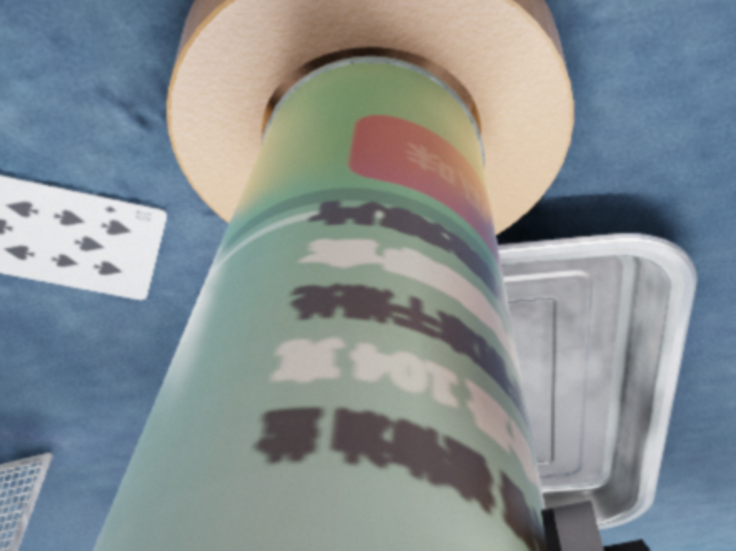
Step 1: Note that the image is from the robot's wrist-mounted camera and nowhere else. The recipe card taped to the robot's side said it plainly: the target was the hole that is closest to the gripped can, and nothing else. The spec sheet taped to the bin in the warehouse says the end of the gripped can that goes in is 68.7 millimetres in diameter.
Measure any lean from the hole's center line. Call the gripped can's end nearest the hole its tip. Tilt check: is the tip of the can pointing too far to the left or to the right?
right

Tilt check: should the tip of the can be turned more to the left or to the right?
left

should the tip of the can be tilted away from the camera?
no

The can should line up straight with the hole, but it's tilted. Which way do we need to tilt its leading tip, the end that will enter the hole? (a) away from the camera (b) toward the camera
b

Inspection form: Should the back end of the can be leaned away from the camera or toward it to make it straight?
The back end should be leaned 20° away from the camera.
